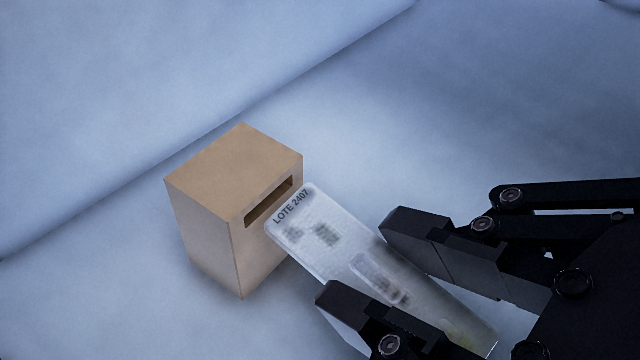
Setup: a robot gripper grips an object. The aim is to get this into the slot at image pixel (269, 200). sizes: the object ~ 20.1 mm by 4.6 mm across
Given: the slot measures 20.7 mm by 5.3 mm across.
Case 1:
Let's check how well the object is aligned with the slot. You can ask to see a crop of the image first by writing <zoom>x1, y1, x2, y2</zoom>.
<zoom>200, 40, 520, 360</zoom>
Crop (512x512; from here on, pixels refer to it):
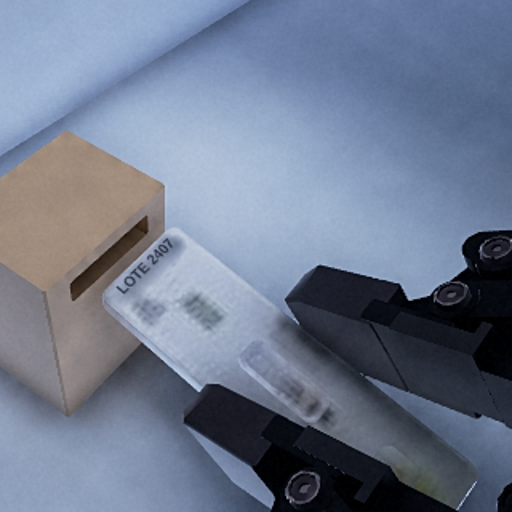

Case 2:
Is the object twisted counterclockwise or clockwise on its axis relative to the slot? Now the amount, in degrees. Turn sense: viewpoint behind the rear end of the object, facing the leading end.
counterclockwise, 10.5 degrees

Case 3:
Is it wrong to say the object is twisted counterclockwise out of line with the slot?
No

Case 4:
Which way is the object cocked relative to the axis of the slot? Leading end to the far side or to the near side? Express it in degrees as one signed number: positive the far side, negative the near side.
-6.4

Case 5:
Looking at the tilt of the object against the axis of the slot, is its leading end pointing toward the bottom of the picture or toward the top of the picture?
up

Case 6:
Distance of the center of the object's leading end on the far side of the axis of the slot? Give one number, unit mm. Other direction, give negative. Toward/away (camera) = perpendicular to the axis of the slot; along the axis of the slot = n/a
6.6

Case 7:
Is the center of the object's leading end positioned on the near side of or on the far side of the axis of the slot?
far side
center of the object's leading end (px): [136, 263]
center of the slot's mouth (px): [111, 257]
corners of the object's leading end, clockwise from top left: [97, 294], [173, 222], [172, 234], [99, 305]
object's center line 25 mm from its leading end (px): [240, 350]
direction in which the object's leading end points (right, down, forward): [-0.75, -0.59, 0.30]
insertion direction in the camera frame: [-0.80, -0.46, 0.39]
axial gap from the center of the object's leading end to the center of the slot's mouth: 1.8 mm
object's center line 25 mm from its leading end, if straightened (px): [248, 332]
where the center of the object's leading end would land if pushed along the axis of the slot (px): [129, 258]
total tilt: 9.9 degrees
